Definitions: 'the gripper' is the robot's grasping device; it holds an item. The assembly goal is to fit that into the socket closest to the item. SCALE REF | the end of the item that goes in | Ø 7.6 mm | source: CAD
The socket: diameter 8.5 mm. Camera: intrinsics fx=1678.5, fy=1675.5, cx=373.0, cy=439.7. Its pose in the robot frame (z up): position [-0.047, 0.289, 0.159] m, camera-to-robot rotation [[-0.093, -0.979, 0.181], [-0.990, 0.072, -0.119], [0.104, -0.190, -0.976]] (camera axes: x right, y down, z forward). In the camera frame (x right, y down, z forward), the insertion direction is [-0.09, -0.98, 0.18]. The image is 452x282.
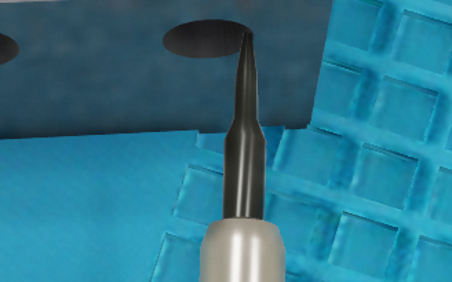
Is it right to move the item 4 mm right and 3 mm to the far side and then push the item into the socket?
Not yet. That move goes the wrong way. Swing the item's back end 6° right and 3° to the near side, pivoting on its leading end. Shift the item 4 mm left and 3 mm to the far side. Then slide it straight in.
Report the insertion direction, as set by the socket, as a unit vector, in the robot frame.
[1.00, 0.00, 0.00]
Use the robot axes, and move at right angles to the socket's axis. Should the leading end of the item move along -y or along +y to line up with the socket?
+y
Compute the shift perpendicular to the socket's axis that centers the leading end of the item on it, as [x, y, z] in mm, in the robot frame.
[0.0, 3.4, -3.3]
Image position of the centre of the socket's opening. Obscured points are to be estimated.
[208, 39]
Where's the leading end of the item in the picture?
[247, 34]
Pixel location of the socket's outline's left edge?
[162, 42]
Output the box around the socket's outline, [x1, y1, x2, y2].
[162, 19, 254, 58]
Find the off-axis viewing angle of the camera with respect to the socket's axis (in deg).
66°
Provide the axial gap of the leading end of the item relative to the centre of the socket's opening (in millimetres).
1 mm
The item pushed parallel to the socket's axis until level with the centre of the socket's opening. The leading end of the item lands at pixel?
[246, 22]
